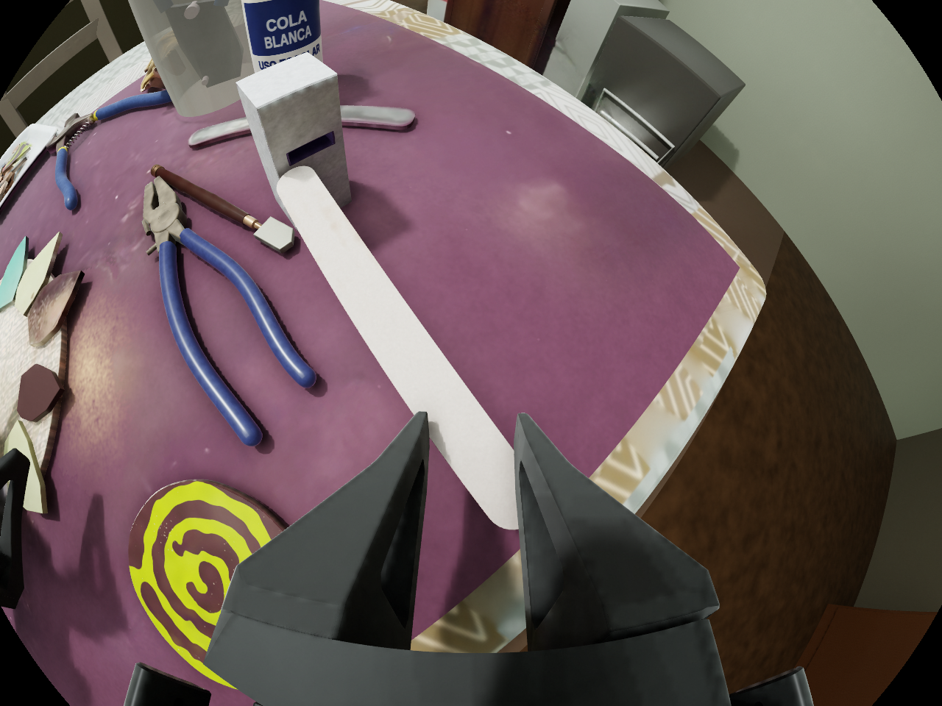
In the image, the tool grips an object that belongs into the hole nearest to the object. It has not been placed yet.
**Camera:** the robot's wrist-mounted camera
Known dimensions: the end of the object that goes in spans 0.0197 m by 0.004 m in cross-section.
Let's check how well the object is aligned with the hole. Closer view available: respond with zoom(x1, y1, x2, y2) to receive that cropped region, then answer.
zoom(200, 120, 400, 320)
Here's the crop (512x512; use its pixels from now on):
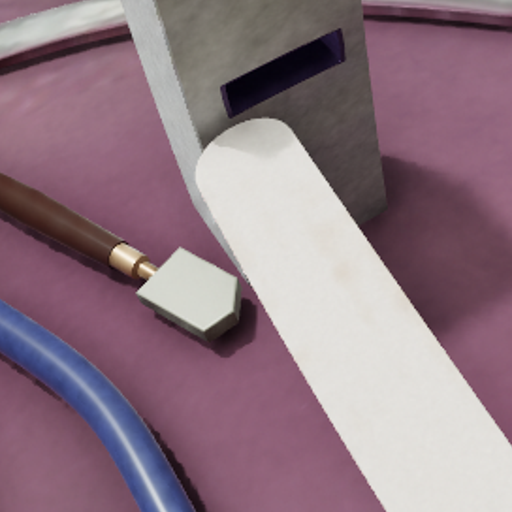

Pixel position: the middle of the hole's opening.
(284, 72)

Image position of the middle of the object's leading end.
(230, 135)

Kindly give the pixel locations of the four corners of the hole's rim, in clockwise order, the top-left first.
(224, 85), (337, 30), (341, 61), (232, 116)

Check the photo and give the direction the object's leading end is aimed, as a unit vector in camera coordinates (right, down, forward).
[-0.58, -0.79, 0.19]

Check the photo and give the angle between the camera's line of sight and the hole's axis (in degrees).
42

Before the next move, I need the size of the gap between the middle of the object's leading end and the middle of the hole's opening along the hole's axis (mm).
2.5

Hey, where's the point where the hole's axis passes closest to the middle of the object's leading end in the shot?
(290, 78)

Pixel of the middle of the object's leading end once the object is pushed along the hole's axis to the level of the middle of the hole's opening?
(225, 129)

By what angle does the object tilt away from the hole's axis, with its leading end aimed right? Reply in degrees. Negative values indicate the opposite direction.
4

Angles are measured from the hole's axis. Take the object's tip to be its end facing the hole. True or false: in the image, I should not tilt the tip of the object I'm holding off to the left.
False

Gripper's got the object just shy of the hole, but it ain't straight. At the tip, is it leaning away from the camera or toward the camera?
Away

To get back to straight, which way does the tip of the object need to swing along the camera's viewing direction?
Toward the camera

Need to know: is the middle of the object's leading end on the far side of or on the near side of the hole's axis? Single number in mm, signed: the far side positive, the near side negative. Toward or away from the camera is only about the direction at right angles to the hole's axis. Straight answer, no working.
1.5

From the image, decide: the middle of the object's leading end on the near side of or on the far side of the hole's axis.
Far side

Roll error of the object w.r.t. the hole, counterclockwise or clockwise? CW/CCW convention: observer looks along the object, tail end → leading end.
Counterclockwise

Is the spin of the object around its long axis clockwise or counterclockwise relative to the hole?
Counterclockwise

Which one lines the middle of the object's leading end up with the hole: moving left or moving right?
Right

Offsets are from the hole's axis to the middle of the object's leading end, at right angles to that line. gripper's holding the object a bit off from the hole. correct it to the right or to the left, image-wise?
to the right
